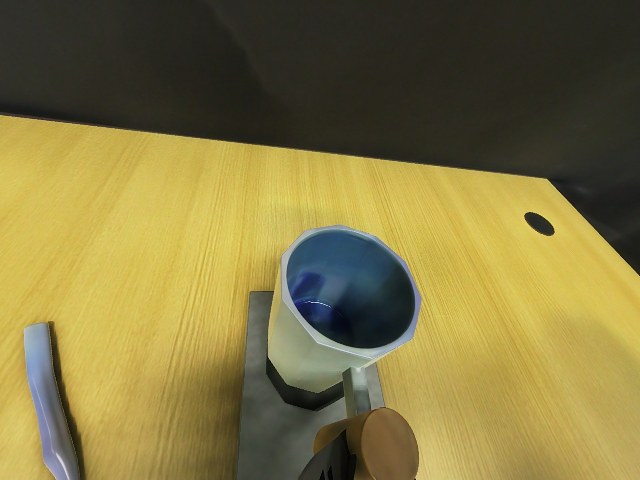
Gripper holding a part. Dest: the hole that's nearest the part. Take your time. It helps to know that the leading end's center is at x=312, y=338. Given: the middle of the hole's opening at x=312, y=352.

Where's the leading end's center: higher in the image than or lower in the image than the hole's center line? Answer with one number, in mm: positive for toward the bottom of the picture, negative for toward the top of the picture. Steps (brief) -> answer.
Leading end at x=312, y=338, hole at x=312, y=352
Gap along the axis ≈ 13.3 mm
Pushed straight in, it lands at x=310, y=341
Its miss has a component of 11.1 px toward the top of the picture
Scale that way ≈ 1.18 px/mm
Offset = 11.1 / 1.18 = 9.4 mm
So: -9.4
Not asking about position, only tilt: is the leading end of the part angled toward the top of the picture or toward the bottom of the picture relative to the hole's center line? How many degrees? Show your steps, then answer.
Leading end at x=312, y=338
50 mm back along its center line: x=327, y=315
If it were straight, that would be at x=324, y=323
The difference has a component of 8.3 px toward the top of the picture
At about 1.41 px/mm, that's 8.3 / 1.41 = 5.9 mm
Its rear end leans asin(5.9 / 50) = 7° that way, so its leading end points toward the bottom of the picture
So: Down, 7°
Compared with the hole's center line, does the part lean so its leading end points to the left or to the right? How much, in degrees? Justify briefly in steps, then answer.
Leading end at x=312, y=338
50 mm back along its center line: x=327, y=315
If it were straight, that would be at x=324, y=323
The difference has a component of 3.5 px to the right
At about 1.35 px/mm, that's 3.5 / 1.35 = 2.6 mm
Its rear end leans asin(2.6 / 50) = 3° that way, so its leading end points to the left
So: Left, 3°
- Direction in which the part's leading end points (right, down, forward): [-0.24, 0.65, 0.72]
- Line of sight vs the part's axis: 22°
